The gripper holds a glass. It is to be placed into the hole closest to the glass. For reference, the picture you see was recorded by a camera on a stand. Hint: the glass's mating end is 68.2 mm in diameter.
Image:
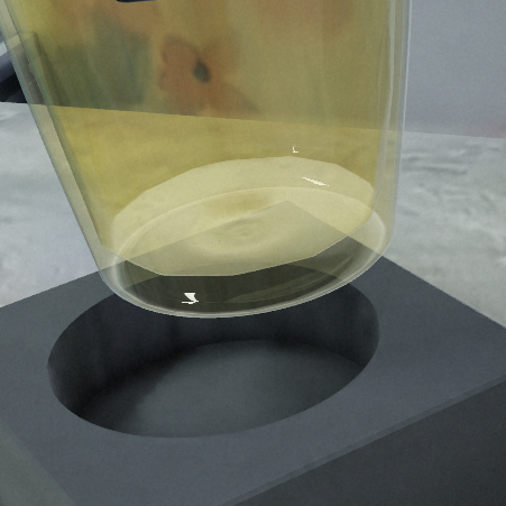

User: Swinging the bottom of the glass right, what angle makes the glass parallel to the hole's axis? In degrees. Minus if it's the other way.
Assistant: -1
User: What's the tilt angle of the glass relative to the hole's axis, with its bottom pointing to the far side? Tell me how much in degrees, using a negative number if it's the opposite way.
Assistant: 0
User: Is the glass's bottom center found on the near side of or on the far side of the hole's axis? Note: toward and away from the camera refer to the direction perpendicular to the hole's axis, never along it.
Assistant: far side
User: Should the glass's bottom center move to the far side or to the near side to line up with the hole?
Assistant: near side
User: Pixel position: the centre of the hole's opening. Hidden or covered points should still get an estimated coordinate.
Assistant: (212, 341)
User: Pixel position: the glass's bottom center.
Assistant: (246, 246)
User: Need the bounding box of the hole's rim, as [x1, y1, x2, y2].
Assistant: [47, 262, 379, 437]
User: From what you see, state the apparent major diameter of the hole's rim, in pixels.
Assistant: 336 px
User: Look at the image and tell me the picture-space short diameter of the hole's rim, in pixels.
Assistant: 168 px
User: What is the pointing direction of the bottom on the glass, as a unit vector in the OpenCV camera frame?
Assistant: [0.15, 0.84, 0.51]
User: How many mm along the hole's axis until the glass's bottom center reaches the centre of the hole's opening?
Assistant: 16.2 mm
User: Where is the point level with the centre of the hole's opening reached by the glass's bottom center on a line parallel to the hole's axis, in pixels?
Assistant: (256, 314)
